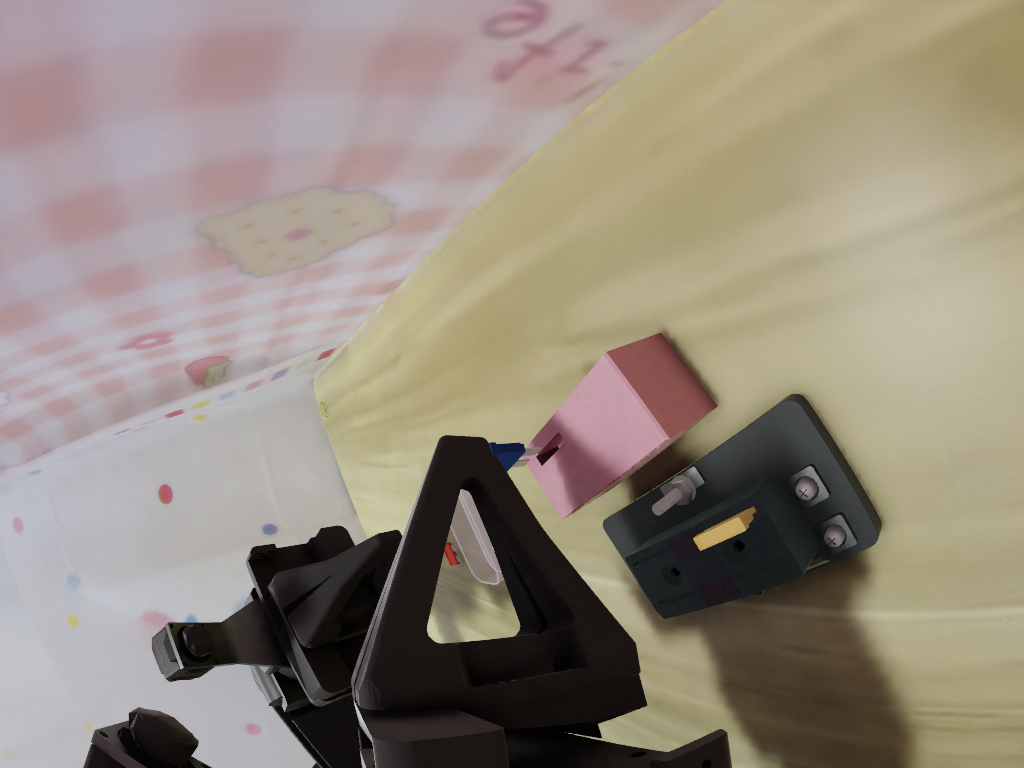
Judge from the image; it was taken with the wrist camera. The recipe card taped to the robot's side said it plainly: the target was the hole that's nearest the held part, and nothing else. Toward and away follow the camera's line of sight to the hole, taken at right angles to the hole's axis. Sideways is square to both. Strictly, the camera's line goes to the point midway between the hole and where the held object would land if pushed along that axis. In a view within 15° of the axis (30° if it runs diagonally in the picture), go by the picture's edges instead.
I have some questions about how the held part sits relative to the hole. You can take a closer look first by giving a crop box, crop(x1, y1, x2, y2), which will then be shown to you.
crop(480, 390, 580, 490)
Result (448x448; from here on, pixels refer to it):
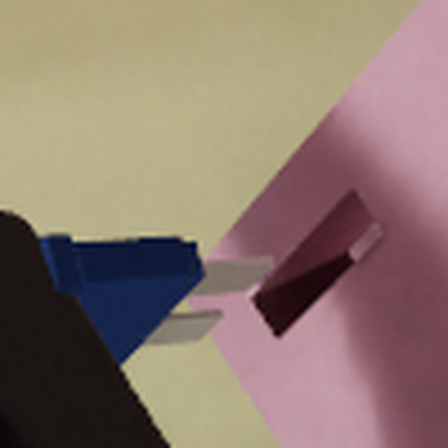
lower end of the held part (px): [234, 300]
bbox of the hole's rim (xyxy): [249, 186, 384, 341]
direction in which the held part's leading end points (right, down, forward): [0.90, 0.00, 0.44]
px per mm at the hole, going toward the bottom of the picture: 13.2
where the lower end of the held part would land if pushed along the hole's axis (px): [315, 261]
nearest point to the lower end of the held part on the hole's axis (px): [233, 306]
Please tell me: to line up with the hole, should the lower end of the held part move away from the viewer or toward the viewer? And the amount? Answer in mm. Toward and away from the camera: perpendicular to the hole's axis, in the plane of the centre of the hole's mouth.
0 mm
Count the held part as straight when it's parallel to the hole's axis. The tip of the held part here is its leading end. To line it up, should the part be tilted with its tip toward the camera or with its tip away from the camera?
Tilt it 4° with its tip away from the camera.
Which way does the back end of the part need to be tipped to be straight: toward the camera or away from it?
The back end needs to be tipped toward the camera.
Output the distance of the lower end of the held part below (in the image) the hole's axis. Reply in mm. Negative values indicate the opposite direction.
0
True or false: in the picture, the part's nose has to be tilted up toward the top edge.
True
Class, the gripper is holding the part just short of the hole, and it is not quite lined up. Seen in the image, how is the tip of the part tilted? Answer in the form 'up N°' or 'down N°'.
down 18°
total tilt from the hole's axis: 18°
